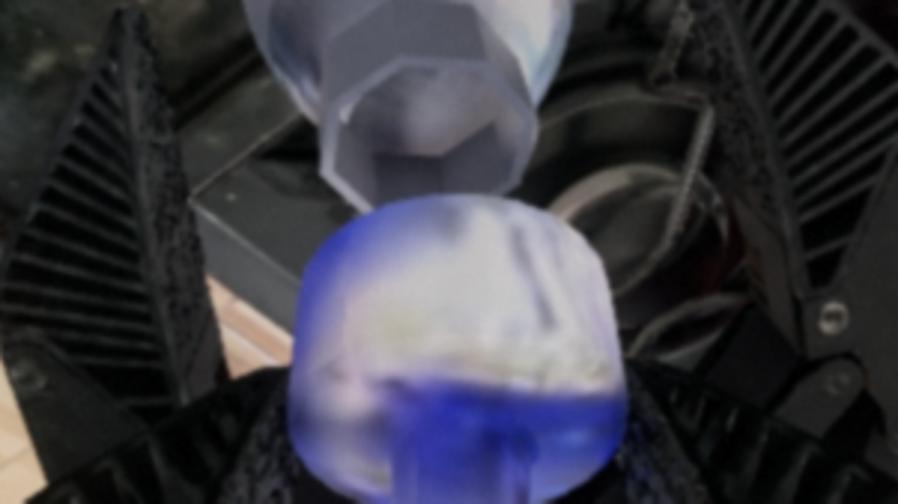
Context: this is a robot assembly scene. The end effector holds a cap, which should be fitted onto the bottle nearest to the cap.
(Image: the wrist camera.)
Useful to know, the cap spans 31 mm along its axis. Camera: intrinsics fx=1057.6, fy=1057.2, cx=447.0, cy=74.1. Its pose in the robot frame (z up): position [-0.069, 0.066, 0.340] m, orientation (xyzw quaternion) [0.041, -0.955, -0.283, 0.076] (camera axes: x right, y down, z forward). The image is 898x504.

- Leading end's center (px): (453, 297)
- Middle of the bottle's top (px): (428, 146)
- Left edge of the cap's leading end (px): (301, 312)
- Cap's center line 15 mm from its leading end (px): (458, 436)
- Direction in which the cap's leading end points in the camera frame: [-0.02, -0.63, 0.77]
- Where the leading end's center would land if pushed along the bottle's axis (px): (431, 173)

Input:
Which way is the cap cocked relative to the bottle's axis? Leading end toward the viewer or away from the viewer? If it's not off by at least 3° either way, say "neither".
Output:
Toward

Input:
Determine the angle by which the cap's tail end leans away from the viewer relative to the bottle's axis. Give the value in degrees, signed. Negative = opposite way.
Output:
5

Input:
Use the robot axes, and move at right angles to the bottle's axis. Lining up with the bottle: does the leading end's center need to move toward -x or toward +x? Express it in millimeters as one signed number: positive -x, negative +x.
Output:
-0.8

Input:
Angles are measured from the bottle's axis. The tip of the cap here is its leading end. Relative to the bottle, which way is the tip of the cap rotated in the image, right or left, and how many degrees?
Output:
Right, 6 degrees

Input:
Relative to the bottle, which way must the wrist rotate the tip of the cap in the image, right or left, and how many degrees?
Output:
Left, 6 degrees

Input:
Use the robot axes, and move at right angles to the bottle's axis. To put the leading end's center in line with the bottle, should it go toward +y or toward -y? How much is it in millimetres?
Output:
-y, 3.9 mm

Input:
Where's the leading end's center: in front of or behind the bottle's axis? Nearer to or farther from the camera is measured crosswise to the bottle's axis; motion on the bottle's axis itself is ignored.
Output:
Behind

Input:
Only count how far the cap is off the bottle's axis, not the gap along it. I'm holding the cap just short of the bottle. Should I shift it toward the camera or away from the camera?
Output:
I should shift it toward the camera.

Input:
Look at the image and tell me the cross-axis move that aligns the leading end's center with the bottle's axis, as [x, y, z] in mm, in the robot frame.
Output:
[0.8, -3.9, 0.0]

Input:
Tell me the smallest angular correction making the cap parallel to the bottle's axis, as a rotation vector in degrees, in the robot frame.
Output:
[7, -5, 0]
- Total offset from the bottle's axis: 3.9 mm
